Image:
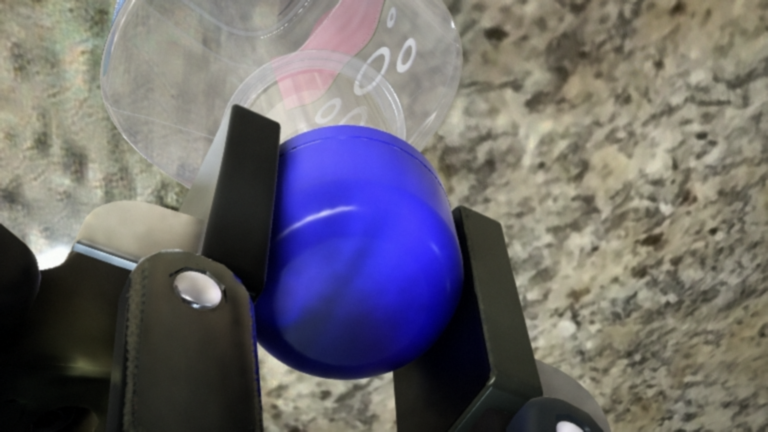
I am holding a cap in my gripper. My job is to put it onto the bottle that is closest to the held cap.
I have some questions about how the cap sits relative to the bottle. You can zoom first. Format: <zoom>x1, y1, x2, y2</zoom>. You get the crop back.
<zoom>160, 20, 500, 360</zoom>
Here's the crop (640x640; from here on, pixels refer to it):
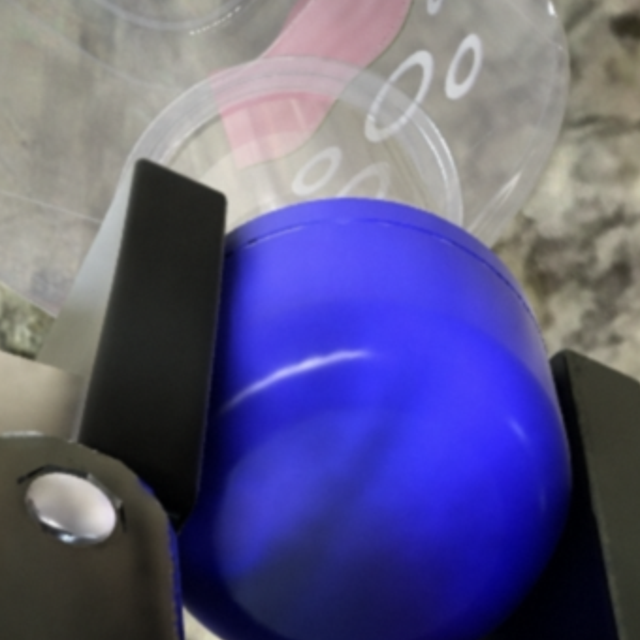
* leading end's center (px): (346, 380)
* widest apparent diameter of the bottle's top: 314 px
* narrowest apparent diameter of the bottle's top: 274 px
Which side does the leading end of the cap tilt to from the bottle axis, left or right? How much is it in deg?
right, 7°
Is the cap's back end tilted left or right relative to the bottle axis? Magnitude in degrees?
left, 7°
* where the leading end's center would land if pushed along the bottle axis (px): (330, 337)
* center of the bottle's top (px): (329, 333)
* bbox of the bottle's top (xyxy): [171, 185, 482, 466]
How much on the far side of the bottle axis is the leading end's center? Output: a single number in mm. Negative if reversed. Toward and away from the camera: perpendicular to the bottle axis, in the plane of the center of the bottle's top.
0.4
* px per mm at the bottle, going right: 12.5
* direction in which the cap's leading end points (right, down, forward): [-0.08, -0.48, 0.87]
